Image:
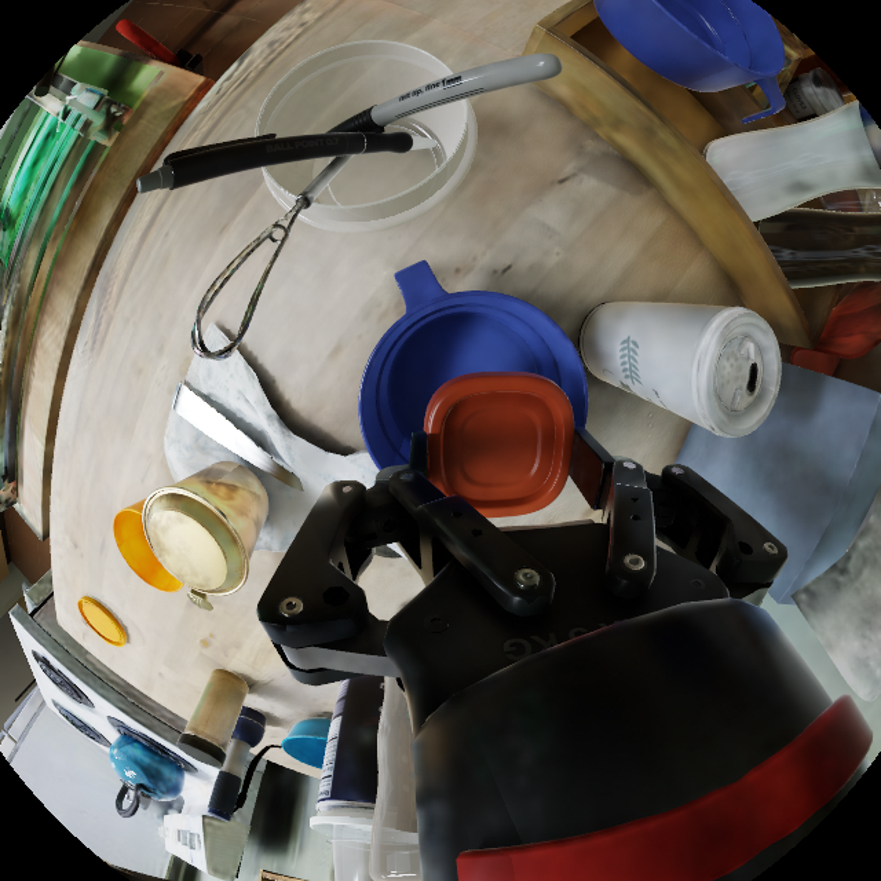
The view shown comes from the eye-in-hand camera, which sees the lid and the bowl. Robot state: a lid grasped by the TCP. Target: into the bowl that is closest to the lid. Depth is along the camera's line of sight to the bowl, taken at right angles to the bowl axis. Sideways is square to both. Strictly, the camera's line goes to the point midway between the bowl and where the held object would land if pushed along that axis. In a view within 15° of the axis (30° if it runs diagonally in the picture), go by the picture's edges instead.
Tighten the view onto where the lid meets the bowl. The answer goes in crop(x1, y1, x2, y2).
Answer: crop(210, 220, 620, 630)
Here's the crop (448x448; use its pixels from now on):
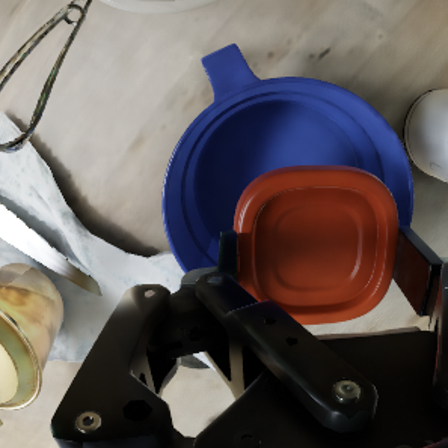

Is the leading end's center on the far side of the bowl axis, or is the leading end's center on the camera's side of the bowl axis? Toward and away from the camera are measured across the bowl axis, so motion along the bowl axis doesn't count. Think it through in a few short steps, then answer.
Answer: Leading end at (315, 246), bowl at (292, 209)
Gap along the axis ≈ 2.0 mm
Pushed straight in, it lands at (315, 244)
Its miss has a component of 41.1 px away from the camera
Scale that way ≈ 2.3 px/mm
Offset = 41.1 / 2.3 = 17.9 mm
So: far side
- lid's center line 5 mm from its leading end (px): (318, 250)
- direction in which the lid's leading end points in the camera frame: [-0.04, -0.33, 0.94]
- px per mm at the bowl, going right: 2.5
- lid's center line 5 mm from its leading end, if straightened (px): (318, 250)
